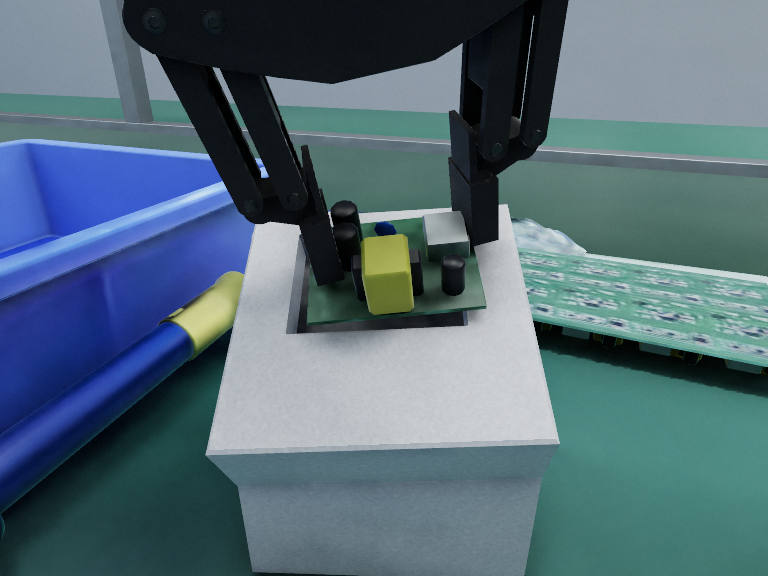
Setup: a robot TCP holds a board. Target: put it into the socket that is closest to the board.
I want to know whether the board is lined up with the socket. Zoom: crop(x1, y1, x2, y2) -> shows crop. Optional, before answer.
crop(170, 70, 600, 500)
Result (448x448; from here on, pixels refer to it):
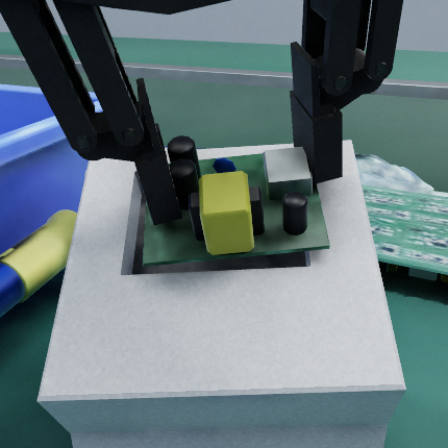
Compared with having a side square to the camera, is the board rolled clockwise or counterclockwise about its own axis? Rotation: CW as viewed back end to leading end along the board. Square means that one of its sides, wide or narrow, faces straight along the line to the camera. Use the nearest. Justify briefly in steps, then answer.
Across its leading end, its midline runs from [146, 213] to [318, 196]
Square to the camera, that would run from [146, 216] to [318, 193]
So it's rolled about 3° clockwise
=> clockwise
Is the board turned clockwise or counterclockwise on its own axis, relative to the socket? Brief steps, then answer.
Across its leading end, its midline runs from [146, 213] to [318, 196]
Matched to the socket, that would run from [146, 210] to [319, 199]
So it's rolled about 3° counterclockwise
=> counterclockwise
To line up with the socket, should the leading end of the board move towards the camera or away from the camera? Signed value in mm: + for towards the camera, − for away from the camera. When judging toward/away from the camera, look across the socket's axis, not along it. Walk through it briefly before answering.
Leading end at [231, 205], socket at [215, 214]
Gap along the axis ≈ 2.5 mm
Pushed straight in, it lands at [232, 211]
Its miss has a component of 1.3 px away from the camera
Scale that way ≈ 2.75 px/mm
Offset = 1.3 / 2.75 = 0.5 mm
=> 0.5
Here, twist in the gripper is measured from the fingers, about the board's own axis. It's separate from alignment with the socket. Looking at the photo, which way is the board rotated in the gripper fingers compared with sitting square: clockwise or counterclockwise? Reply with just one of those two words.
clockwise
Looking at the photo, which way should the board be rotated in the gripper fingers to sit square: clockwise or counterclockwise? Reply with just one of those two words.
counterclockwise
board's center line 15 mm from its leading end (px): [226, 166]
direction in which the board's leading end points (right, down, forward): [0.10, 0.62, 0.78]
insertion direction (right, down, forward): [0.08, 0.61, 0.79]
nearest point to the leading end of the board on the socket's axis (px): [214, 208]
